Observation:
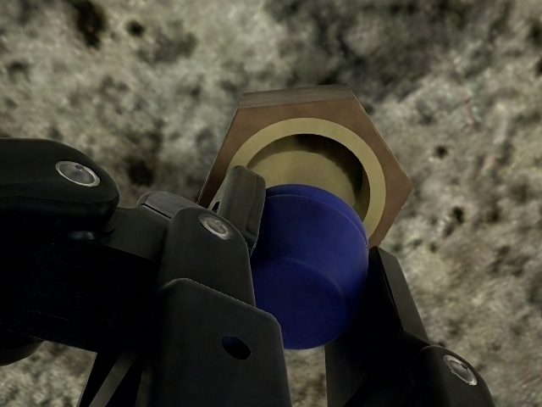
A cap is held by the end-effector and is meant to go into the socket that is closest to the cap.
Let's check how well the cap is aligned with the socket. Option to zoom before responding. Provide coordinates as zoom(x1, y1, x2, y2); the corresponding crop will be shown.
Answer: zoom(200, 40, 500, 340)
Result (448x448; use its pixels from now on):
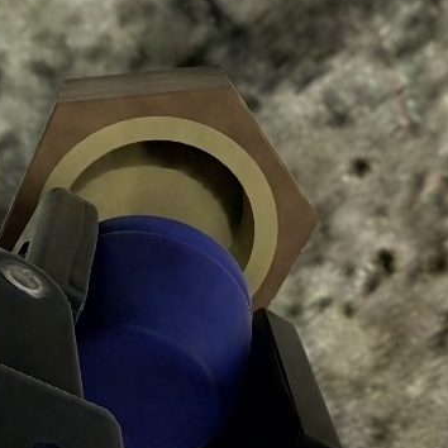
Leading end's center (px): [152, 291]
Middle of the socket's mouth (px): [155, 235]
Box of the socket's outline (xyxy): [56, 139, 254, 323]
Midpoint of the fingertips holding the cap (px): [139, 309]
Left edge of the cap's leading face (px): [58, 285]
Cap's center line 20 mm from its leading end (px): [126, 386]
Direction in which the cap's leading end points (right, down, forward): [0.22, -0.59, 0.78]
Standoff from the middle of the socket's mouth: 13 mm
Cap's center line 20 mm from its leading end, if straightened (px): [157, 360]
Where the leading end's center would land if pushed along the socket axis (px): [149, 257]

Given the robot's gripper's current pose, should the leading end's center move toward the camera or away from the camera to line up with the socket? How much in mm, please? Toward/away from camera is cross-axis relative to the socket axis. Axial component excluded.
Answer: Toward, 4 mm

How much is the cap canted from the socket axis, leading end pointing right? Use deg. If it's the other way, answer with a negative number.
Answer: +13

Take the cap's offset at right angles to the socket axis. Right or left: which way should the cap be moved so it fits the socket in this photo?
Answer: right

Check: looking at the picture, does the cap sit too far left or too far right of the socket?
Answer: Too far left

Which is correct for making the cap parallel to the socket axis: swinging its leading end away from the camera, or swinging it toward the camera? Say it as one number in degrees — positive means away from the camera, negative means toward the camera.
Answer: +13
